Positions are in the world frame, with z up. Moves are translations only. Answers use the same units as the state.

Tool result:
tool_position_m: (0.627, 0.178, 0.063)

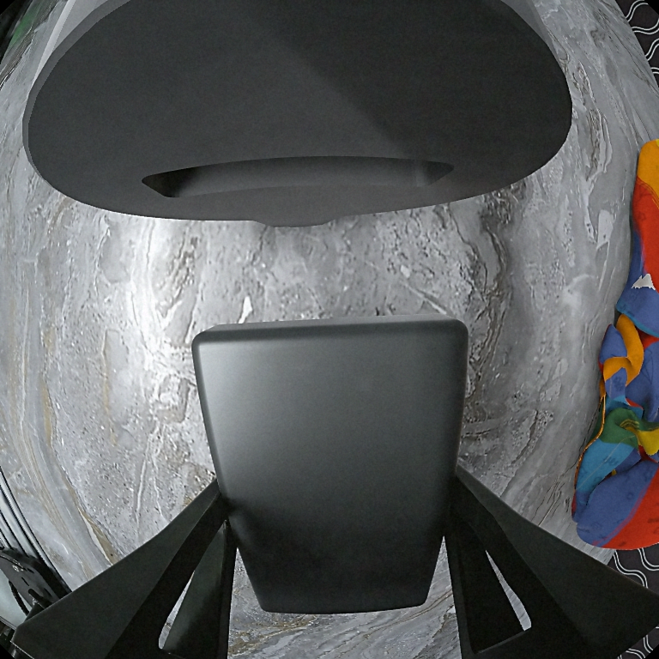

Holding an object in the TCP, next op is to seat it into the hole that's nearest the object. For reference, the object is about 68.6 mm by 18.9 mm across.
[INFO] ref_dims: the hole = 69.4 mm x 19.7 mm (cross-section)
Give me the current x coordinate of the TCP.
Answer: 0.627 m
